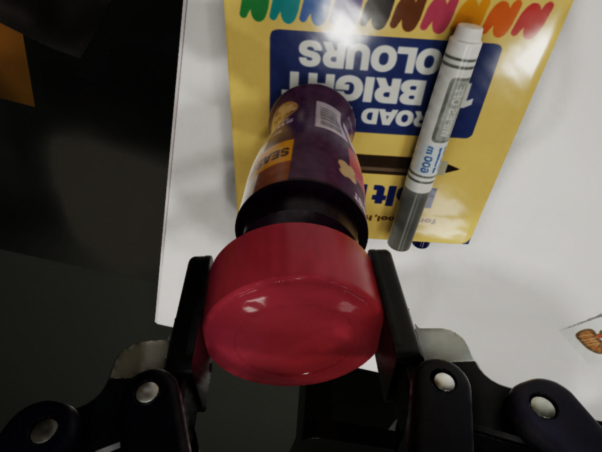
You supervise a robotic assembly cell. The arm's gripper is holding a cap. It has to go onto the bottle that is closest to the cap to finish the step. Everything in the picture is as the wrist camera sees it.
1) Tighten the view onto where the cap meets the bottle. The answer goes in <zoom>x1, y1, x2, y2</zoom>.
<zoom>130, 130, 430, 430</zoom>
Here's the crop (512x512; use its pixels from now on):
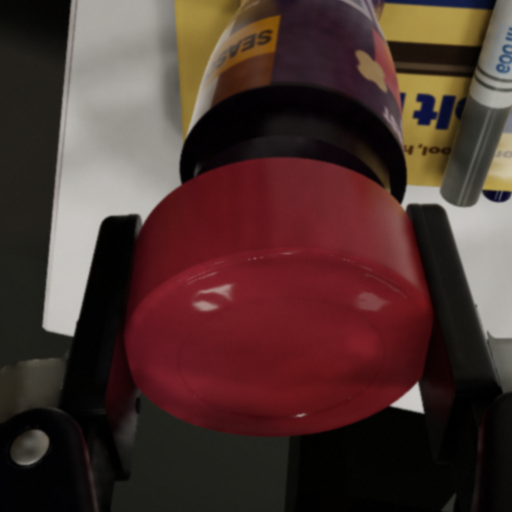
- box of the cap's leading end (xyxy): [135, 155, 415, 345]
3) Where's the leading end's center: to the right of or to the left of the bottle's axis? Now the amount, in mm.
1.4 mm left
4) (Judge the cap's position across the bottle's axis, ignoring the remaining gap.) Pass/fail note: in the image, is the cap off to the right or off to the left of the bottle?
Off to the left
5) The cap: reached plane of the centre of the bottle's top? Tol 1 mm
no
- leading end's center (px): (276, 262)
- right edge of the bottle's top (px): (391, 227)
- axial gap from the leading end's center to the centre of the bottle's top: 19.4 mm
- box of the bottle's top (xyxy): [187, 135, 391, 284]
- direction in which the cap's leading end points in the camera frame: [-0.06, -0.65, 0.76]
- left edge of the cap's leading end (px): (135, 261)
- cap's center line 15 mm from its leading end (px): (280, 332)
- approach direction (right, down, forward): [0.06, -0.63, 0.78]
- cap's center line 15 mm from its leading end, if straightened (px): (269, 331)
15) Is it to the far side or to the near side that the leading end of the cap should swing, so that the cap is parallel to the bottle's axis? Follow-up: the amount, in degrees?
0.8 degrees to the far side
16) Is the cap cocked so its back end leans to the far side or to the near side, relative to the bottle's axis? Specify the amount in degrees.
0.8 degrees to the far side
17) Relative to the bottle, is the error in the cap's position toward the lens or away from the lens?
Toward the lens
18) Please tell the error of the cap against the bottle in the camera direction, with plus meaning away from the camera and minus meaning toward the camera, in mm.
-7.1 mm
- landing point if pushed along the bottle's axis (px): (284, 190)
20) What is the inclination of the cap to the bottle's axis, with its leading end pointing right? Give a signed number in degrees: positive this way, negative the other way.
-6.9
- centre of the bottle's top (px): (288, 217)
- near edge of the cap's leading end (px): (287, 155)
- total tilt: 7.0 degrees
